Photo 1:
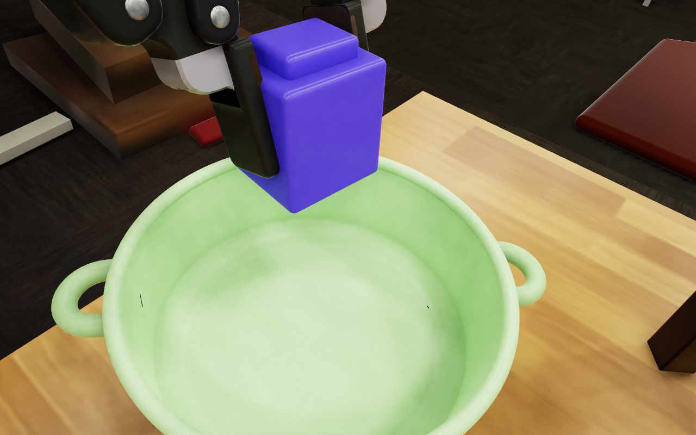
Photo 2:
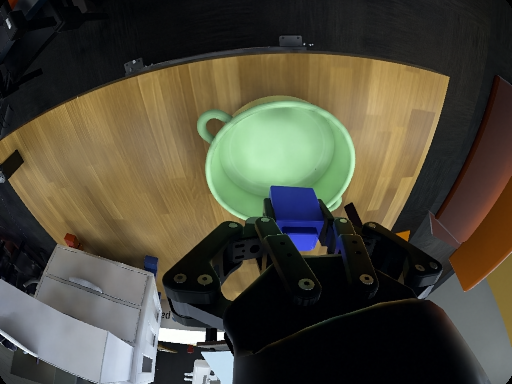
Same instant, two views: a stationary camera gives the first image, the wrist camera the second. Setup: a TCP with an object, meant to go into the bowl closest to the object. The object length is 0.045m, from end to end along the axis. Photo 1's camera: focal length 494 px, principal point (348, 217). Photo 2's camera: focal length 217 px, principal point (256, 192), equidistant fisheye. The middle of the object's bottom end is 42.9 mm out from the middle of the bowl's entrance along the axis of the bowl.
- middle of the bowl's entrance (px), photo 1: (319, 264)
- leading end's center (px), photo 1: (307, 170)
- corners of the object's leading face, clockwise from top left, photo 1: (235, 168), (319, 132), (379, 172), (292, 218)
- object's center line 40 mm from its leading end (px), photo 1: (303, 54)
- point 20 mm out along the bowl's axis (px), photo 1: (322, 228)
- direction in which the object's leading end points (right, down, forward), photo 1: [-0.03, 0.75, 0.66]
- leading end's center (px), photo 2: (288, 201)
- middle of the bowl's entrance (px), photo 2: (283, 176)
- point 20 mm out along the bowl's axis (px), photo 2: (285, 189)
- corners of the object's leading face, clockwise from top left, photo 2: (270, 184), (313, 187), (304, 215), (265, 214)
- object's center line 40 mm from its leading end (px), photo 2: (296, 237)
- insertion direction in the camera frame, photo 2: [-0.04, -0.67, 0.74]
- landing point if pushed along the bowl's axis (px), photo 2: (282, 170)
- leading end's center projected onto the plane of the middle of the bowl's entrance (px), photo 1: (303, 255)
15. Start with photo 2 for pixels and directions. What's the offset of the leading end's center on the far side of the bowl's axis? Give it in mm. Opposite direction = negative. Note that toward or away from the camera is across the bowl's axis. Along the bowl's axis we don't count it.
-7.5
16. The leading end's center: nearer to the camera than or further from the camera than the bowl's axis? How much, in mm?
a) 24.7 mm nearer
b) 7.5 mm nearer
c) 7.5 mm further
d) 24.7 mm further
b
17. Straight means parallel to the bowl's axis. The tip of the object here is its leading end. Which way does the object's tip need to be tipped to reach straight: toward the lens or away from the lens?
Toward the lens, by 5°.
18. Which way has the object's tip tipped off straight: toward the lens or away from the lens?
Away from the lens, by 5°.
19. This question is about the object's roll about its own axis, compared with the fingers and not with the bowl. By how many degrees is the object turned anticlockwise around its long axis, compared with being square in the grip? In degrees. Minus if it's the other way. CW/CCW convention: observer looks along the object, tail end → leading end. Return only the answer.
-3
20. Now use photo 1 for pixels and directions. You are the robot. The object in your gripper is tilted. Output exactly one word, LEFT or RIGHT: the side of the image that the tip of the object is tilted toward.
RIGHT
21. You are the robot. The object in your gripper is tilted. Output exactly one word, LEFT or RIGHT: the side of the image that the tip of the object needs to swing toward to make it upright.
LEFT
